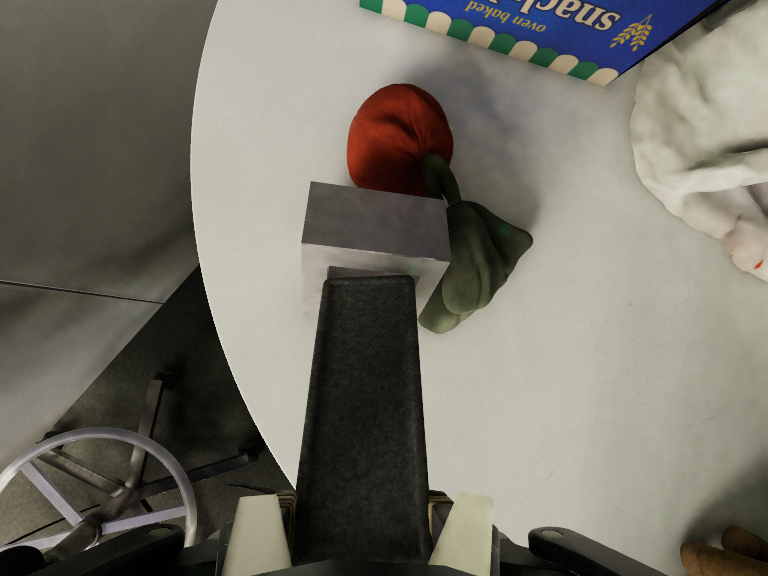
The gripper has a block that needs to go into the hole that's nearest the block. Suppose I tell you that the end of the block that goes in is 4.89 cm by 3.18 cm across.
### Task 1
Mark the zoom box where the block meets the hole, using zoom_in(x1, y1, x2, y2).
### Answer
zoom_in(90, 156, 510, 576)
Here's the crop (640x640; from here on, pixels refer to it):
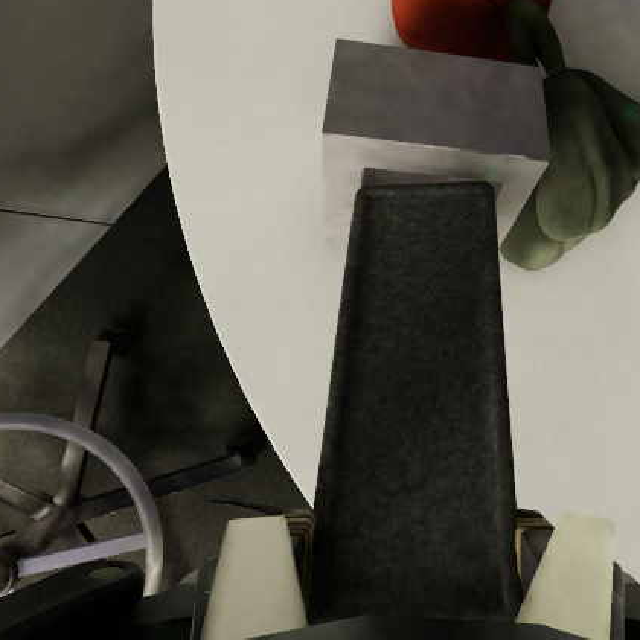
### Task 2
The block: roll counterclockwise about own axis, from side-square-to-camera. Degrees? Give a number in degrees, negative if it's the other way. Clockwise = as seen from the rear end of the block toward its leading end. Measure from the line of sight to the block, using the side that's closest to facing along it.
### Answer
5.6
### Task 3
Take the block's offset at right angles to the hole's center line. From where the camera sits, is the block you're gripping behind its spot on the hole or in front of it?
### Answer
In front
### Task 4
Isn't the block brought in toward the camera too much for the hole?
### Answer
Yes
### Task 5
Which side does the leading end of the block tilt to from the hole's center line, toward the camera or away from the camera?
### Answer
Away
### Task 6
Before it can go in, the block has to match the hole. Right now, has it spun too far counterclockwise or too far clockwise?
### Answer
counterclockwise
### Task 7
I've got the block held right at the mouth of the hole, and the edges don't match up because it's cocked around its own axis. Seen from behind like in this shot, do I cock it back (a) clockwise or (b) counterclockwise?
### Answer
a
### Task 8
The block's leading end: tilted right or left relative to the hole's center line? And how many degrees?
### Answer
Left, 0.1 degrees
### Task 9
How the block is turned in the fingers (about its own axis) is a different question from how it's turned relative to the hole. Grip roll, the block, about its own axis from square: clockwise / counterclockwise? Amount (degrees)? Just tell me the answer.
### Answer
Counterclockwise, 6.1 degrees
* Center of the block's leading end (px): (428, 209)
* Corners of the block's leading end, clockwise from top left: (360, 183), (490, 178), (490, 232), (374, 236)
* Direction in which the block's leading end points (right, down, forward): [0.00, -0.77, 0.63]
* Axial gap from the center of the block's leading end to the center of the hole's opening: 6.0 mm
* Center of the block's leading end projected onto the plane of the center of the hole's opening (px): (429, 195)
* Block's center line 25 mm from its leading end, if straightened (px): (427, 271)
